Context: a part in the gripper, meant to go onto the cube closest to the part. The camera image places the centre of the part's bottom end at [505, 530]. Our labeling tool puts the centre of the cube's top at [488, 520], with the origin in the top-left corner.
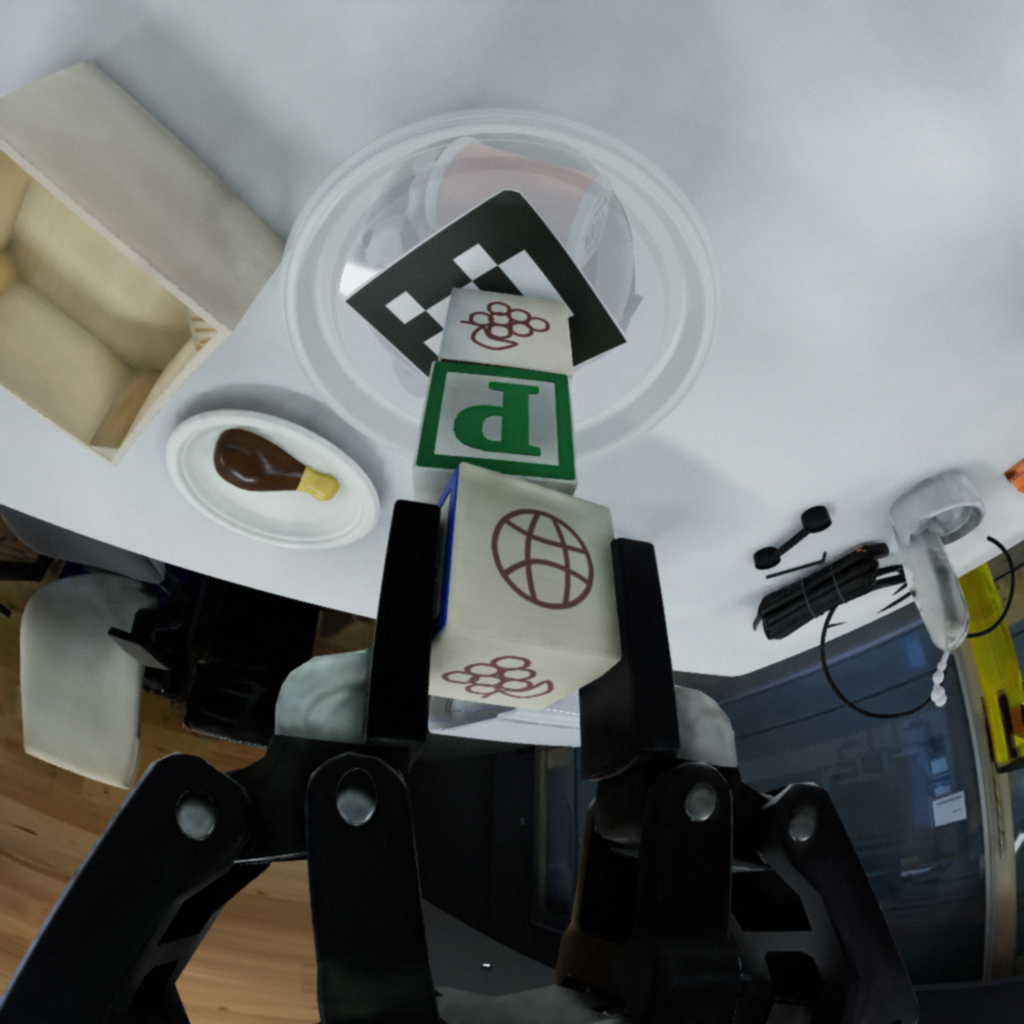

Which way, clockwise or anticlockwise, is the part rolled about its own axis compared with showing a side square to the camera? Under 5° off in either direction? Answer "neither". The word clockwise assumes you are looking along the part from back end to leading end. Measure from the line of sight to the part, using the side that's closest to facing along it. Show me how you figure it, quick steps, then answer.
Across its leading end, its midline runs from [431, 510] to [571, 548]
Square to the camera, that would run from [428, 529] to [582, 531]
So it's rolled about 24° clockwise
=> clockwise
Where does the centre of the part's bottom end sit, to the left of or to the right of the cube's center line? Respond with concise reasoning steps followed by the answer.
Leading end at [505, 530], cube at [488, 520]
Gap along the axis ≈ 3.3 mm
Pushed straight on, it lands at [505, 515]
Its miss has a component of 16.6 px to the right
Scale that way ≈ 5.12 px/mm
Offset = 16.6 / 5.12 = 3.2 mm
=> right
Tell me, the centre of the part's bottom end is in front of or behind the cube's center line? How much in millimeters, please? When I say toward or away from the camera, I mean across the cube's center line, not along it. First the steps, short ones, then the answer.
Leading end at [505, 530], cube at [488, 520]
Gap along the axis ≈ 3.3 mm
Pushed straight on, it lands at [505, 515]
Its miss has a component of 5.1 px toward the viewer
Scale that way ≈ 2.76 px/mm
Offset = 5.1 / 2.76 = 1.8 mm
=> 1.8 mm in front
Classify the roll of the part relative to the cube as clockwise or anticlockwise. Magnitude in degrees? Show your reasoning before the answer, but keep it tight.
Across its leading end, its midline runs from [431, 510] to [571, 548]
Matched to the cube, that would run from [427, 524] to [580, 536]
So it's rolled about 18° clockwise
=> 18° clockwise
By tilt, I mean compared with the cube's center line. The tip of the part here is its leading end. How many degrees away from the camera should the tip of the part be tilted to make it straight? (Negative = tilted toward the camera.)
-5°
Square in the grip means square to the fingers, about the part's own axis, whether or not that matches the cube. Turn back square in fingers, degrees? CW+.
-11°
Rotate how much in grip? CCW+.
+11°
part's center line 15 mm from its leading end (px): [504, 600]
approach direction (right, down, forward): [0.02, -0.83, 0.55]
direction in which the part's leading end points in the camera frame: [0.00, -0.78, 0.62]
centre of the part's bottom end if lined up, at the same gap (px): [487, 534]
